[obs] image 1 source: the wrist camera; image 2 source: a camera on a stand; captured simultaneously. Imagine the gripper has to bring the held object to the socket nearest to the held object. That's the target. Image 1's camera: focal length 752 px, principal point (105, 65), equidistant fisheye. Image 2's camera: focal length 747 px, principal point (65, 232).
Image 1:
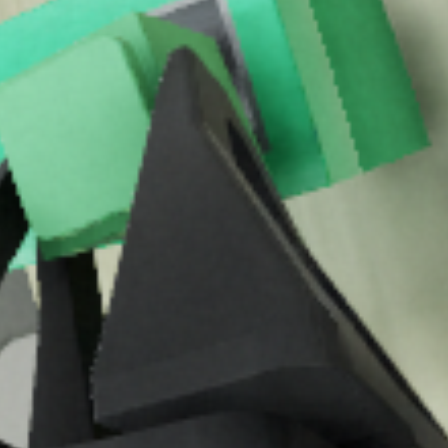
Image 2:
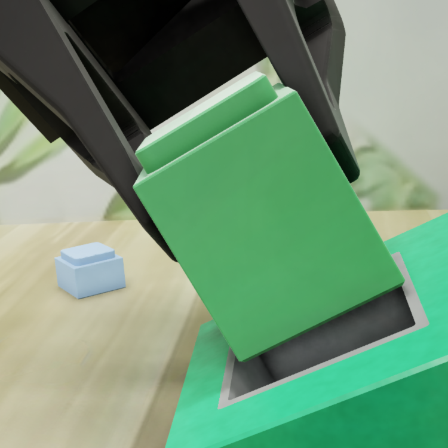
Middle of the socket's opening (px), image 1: (167, 93)
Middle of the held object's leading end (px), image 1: (176, 138)
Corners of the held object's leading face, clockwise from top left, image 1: (88, 100), (214, 36), (273, 180), (139, 236)
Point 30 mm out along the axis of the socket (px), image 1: (100, 85)
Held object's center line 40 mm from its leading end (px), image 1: (83, 139)
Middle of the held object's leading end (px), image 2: (310, 297)
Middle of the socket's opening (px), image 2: (314, 325)
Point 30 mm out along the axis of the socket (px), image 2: (233, 185)
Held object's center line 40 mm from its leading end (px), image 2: (206, 123)
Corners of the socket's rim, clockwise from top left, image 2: (240, 325), (391, 258), (416, 325), (227, 401)
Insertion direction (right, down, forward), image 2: [0.52, 0.85, 0.10]
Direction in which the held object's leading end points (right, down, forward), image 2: [0.53, 0.84, 0.10]
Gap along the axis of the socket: 2 mm
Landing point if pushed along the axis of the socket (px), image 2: (314, 304)
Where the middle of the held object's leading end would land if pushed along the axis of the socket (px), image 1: (179, 138)
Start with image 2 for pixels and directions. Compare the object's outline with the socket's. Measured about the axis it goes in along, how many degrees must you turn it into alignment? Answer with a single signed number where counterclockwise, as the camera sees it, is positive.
-7 degrees
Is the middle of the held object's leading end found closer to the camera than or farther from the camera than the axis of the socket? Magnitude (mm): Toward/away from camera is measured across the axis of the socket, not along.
Farther, 10 mm
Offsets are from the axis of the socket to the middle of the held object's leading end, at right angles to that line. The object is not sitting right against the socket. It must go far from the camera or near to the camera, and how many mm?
Near to the camera, by 10 mm.
